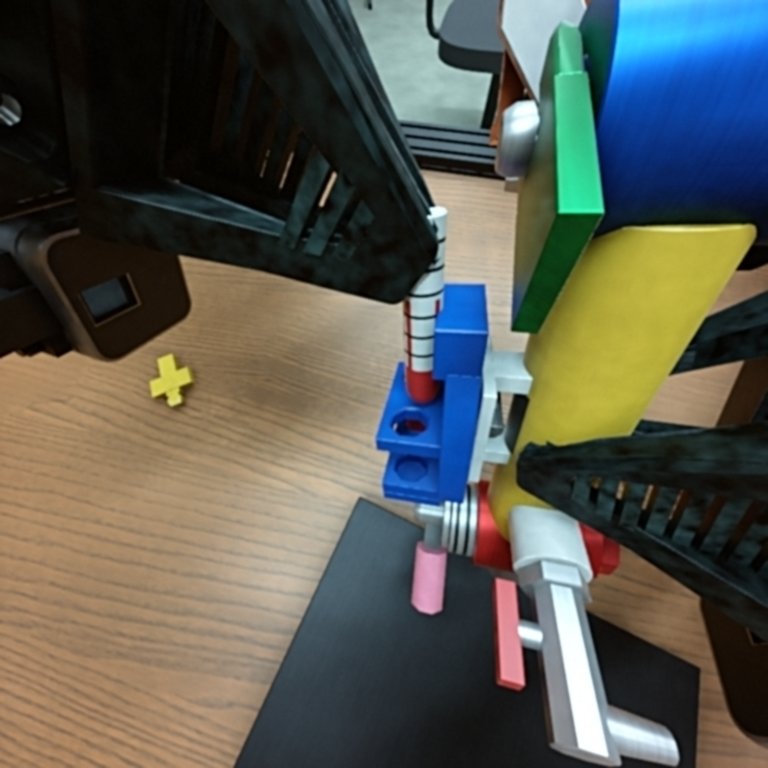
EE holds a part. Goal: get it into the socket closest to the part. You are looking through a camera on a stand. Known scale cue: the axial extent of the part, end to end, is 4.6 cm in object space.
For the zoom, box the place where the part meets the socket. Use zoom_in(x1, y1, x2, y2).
zoom_in(310, 280, 530, 500)
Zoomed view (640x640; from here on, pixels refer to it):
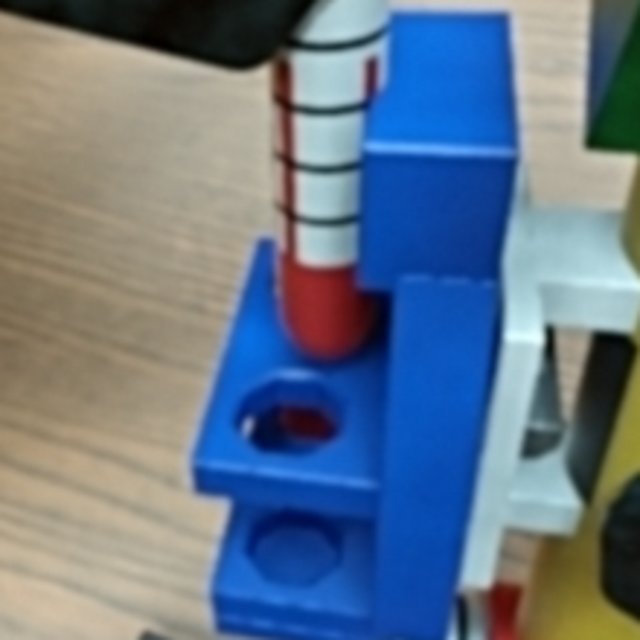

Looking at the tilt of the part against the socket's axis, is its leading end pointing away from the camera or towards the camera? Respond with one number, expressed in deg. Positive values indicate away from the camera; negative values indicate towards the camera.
0

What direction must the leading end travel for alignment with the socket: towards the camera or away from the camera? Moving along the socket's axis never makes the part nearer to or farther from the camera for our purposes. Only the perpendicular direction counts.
towards

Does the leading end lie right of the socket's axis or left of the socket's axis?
right

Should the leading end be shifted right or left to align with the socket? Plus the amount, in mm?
4 mm left

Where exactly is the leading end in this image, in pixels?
(327, 335)

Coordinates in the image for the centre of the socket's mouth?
(289, 411)

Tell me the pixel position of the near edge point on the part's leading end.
(328, 363)

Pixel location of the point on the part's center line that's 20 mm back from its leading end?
(327, 156)

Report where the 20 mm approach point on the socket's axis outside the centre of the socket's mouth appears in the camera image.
(284, 238)

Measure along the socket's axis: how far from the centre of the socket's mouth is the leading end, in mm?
4 mm

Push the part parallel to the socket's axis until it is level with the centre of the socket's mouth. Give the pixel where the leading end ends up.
(326, 362)

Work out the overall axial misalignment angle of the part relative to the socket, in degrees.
1
